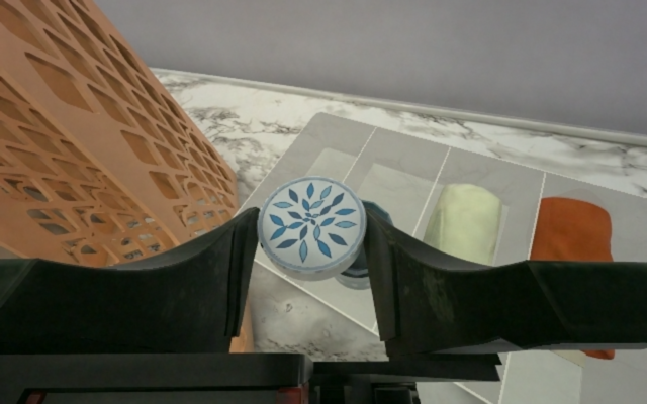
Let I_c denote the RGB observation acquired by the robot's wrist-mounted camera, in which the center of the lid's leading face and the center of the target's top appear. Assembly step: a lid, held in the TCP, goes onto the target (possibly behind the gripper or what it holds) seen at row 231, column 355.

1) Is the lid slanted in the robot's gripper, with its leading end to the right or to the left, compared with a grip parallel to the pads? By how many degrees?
Right, 4°

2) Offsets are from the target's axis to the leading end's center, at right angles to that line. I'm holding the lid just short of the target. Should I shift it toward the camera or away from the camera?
I should shift it away from the camera.

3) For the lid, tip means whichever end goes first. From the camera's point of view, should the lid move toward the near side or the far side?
Toward the far side.

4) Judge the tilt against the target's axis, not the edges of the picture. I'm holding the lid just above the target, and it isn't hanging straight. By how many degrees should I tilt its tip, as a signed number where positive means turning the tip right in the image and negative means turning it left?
6°
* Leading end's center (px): [313, 230]
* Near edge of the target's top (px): [368, 269]
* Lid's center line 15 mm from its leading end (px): [311, 218]
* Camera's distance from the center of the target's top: 17.6 cm
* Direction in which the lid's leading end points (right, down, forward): [0.05, 0.54, 0.84]
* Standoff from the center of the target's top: 27.7 mm
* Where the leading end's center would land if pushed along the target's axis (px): [320, 244]
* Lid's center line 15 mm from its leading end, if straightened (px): [308, 219]
